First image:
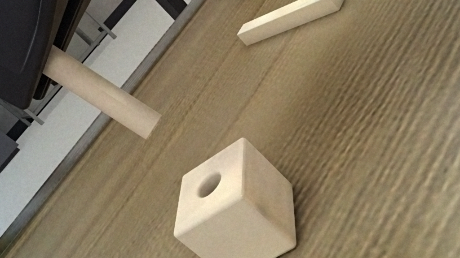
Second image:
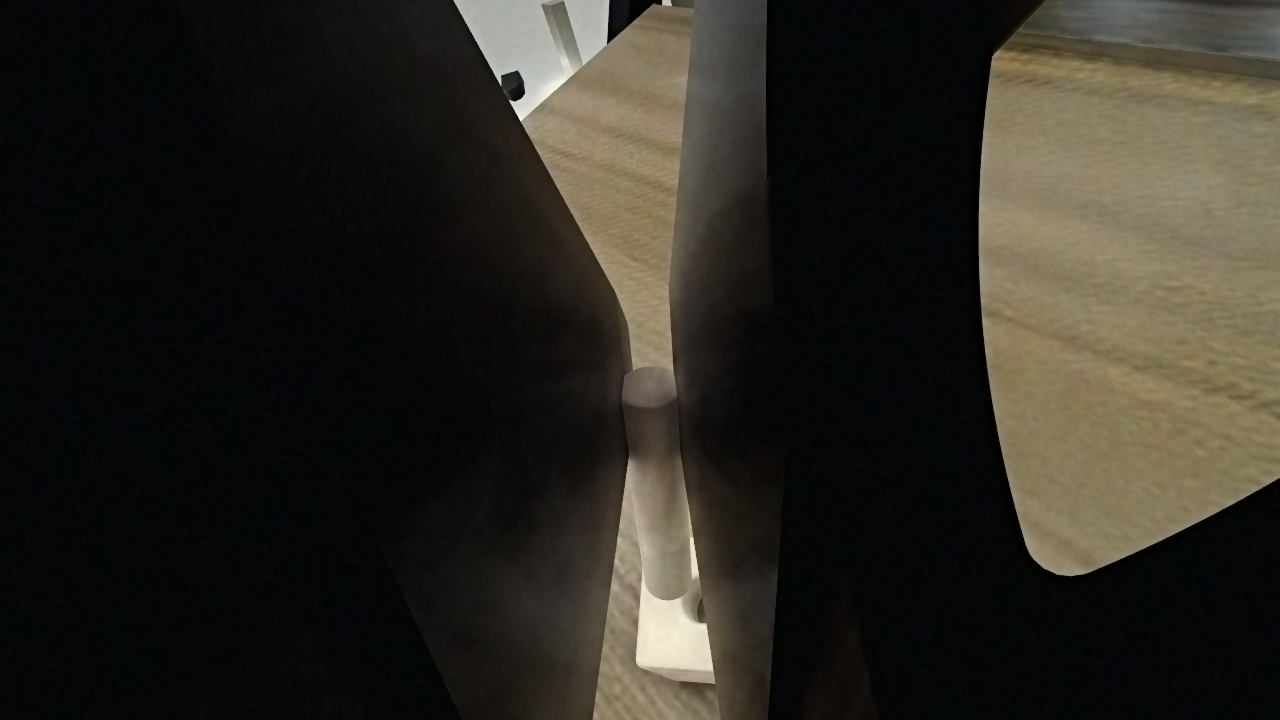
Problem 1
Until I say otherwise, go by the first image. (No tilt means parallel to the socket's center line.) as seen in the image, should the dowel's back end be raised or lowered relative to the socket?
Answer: it should be raised.

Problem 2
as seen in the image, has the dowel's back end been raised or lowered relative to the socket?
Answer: it's been lowered.

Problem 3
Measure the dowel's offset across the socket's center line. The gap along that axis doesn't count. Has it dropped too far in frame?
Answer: No

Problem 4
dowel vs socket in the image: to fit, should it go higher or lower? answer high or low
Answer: low

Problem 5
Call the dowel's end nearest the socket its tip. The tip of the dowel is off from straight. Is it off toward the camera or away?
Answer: toward
